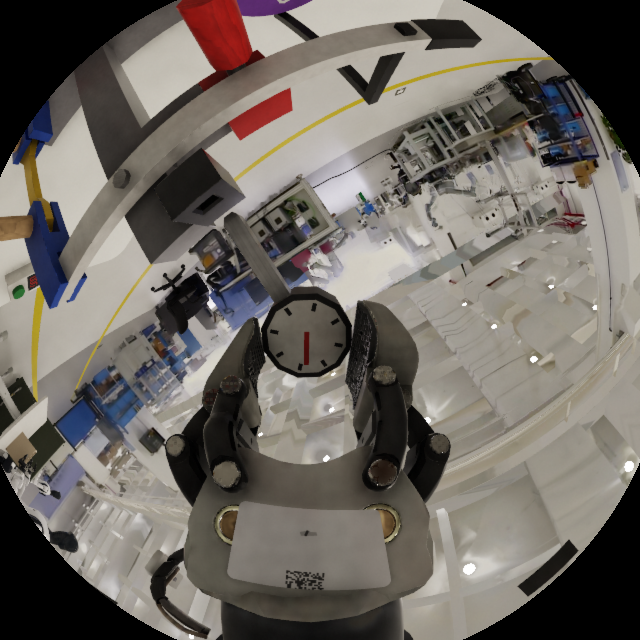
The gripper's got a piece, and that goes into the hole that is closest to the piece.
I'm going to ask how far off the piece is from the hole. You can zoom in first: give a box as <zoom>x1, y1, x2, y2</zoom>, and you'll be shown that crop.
<zoom>170, 160, 270, 260</zoom>
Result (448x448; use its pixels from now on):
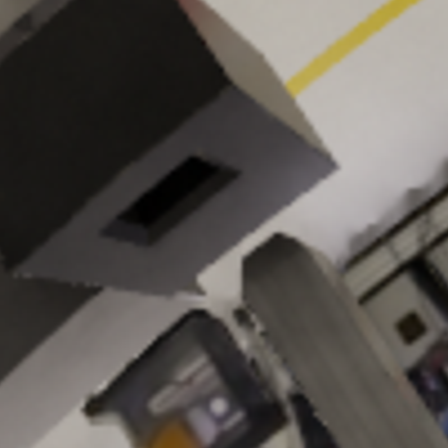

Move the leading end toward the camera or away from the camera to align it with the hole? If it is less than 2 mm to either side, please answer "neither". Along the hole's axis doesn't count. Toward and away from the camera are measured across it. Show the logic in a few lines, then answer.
Leading end at (266, 246), hole at (171, 201)
Gap along the axis ≈ 7.9 mm
Pushed straight in, it lands at (231, 193)
Its miss has a component of 26.6 px away from the camera
Scale that way ≈ 3.1 px/mm
Offset = 26.6 / 3.1 = 8.6 mm
Final answer: toward

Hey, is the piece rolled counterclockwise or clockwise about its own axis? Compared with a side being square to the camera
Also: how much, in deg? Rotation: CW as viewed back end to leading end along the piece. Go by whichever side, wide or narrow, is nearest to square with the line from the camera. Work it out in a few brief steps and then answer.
Across its leading end, its midline runs from (243, 263) to (289, 229)
Square to the camera, that would run from (241, 262) to (290, 230)
So it's rolled about 12° counterclockwise
Final answer: 12° counterclockwise

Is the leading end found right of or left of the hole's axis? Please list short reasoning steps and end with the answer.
Leading end at (266, 246), hole at (171, 201)
Gap along the axis ≈ 7.9 mm
Pushed straight in, it lands at (231, 193)
Its miss has a component of 54.1 px right
Scale that way ≈ 9.31 px/mm
Offset = 54.1 / 9.31 = 5.8 mm
Final answer: right

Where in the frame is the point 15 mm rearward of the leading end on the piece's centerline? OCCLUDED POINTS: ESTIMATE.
(335, 353)

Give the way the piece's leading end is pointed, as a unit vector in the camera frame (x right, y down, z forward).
[-0.53, -0.80, -0.28]

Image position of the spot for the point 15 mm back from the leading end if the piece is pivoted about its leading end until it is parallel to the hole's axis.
(336, 352)

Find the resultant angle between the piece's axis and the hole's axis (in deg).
1
